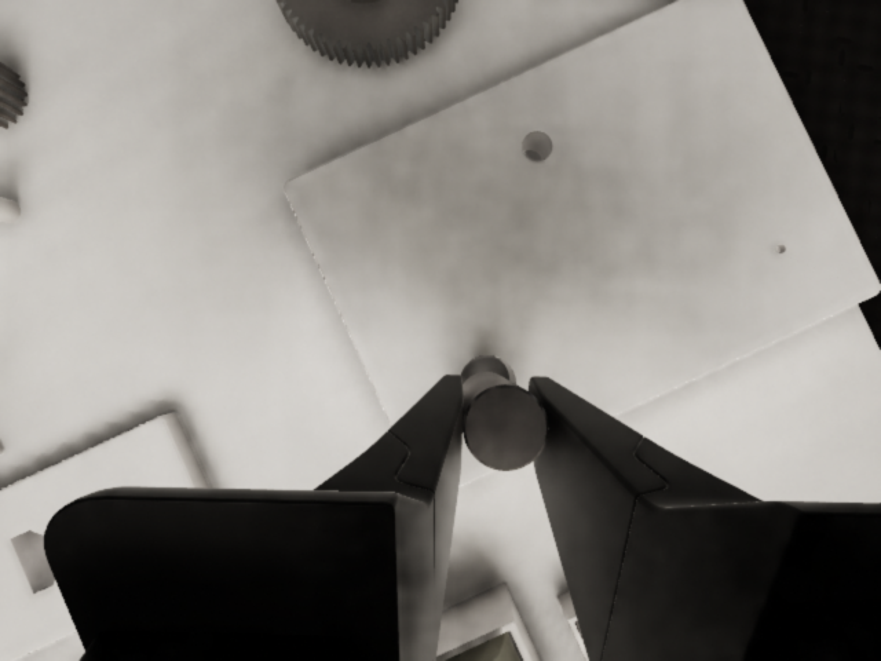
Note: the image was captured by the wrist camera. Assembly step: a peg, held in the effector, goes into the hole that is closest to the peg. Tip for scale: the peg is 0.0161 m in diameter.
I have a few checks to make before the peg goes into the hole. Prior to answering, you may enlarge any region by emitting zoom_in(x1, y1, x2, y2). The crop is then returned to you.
zoom_in(390, 310, 550, 470)
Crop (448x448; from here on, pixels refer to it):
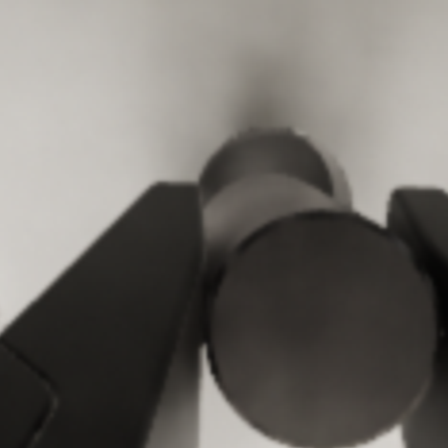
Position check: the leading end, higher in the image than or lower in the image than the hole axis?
Lower
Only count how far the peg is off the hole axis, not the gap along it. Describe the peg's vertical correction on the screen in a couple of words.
Move it up
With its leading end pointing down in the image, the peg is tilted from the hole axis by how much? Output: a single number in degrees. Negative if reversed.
+1
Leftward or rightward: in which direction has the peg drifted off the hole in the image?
Leftward
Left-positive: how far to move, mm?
-0.6 mm
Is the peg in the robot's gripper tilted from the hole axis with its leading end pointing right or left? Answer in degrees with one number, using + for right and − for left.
+1
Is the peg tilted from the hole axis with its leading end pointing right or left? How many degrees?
Right, 1 degree
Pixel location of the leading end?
(269, 250)
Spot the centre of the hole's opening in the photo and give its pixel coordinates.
(272, 207)
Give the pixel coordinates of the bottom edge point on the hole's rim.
(273, 287)
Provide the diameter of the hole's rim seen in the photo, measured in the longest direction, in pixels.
159 px
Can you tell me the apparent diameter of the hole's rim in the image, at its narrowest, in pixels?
155 px
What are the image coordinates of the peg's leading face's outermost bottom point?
(269, 328)
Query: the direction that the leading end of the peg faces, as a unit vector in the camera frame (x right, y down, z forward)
[0.02, 0.04, 1.00]
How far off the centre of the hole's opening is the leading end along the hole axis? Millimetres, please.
Can't tell exactly from nearly end-on: roughly 0 to 13 mm. A look from the side would settle it.
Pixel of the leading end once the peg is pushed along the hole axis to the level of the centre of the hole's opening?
(267, 247)
